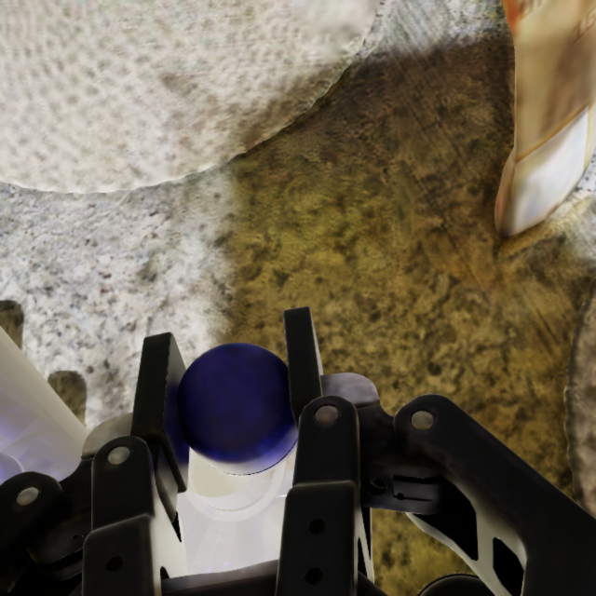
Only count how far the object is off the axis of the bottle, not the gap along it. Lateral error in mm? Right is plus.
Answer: 9 mm
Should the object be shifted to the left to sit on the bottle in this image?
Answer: Yes
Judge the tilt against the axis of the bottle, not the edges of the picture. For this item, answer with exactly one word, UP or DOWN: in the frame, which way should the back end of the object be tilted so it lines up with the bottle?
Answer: UP
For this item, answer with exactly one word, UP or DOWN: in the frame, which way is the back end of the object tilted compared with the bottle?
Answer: DOWN
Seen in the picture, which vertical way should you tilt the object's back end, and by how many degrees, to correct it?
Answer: Up, 3.3°
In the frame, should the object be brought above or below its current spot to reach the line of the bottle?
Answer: Below
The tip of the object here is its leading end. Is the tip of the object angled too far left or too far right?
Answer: Too far left
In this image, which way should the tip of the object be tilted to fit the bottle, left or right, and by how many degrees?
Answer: Right, 1.8 degrees
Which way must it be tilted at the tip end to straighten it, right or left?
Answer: right
